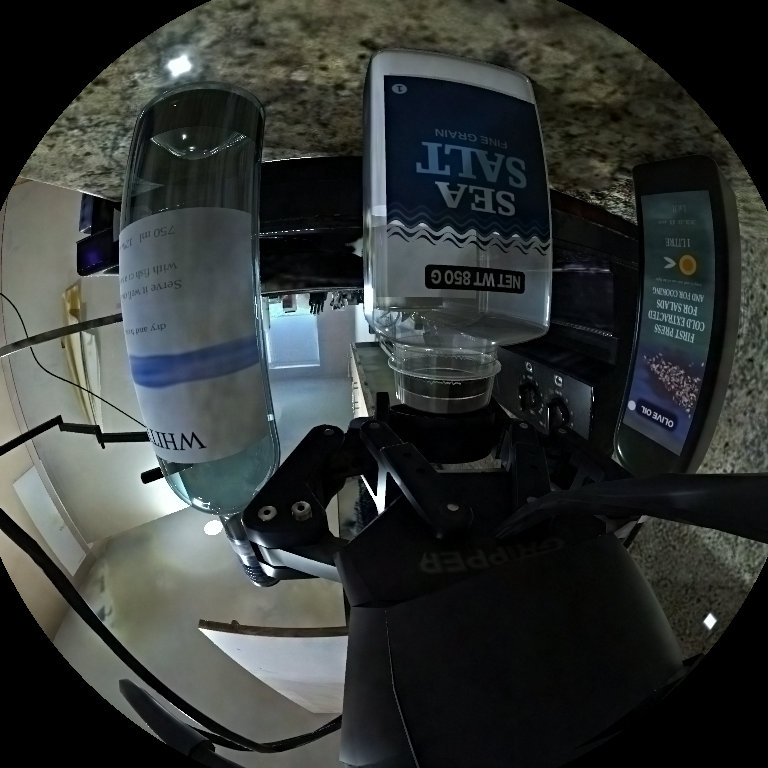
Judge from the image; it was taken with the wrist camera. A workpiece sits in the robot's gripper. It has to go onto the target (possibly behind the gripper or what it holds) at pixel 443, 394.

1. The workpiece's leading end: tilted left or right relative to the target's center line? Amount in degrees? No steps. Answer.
left, 1°

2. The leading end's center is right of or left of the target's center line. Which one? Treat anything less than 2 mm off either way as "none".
none

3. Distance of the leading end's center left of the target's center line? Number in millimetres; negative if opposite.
0

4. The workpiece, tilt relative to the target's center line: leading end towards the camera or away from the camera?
away

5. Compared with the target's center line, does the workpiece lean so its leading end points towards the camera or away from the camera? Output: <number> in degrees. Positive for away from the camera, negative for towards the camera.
15

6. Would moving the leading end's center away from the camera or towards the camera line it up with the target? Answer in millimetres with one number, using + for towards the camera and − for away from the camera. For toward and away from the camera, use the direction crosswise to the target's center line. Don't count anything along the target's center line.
-2

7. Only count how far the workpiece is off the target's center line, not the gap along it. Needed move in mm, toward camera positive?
-2 mm
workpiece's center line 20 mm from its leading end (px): (439, 447)
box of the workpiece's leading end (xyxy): [388, 402, 494, 418]
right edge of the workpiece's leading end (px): (494, 411)
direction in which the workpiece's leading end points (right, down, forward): [0.03, -1.00, -0.06]
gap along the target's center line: 7 mm
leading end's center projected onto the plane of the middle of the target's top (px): (442, 396)
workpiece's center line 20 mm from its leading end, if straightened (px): (439, 443)
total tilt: 15°
